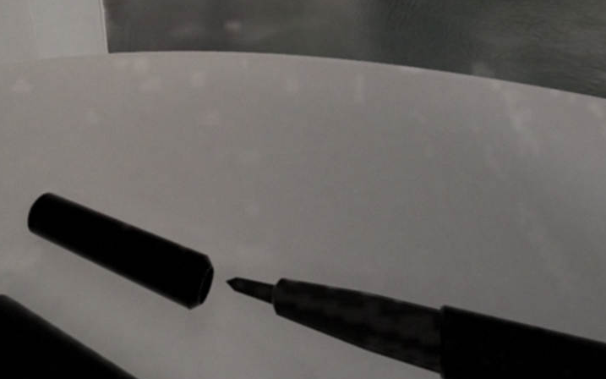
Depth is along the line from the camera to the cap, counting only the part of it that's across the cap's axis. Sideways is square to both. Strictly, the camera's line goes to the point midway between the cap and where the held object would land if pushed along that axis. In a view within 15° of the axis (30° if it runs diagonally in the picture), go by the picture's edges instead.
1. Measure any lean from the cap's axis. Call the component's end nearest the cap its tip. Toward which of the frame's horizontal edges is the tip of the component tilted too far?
Toward the bottom edge
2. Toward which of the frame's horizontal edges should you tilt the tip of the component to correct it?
Toward the top edge
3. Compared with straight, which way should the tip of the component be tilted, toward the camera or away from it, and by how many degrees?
Toward the camera, 12°
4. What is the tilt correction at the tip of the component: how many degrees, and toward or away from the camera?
12° toward the camera
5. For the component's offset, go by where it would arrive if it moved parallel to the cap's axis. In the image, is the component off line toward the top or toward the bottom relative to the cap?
Toward the top
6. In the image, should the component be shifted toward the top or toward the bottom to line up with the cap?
Toward the bottom
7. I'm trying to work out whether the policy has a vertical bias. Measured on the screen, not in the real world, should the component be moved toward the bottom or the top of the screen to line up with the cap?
Bottom
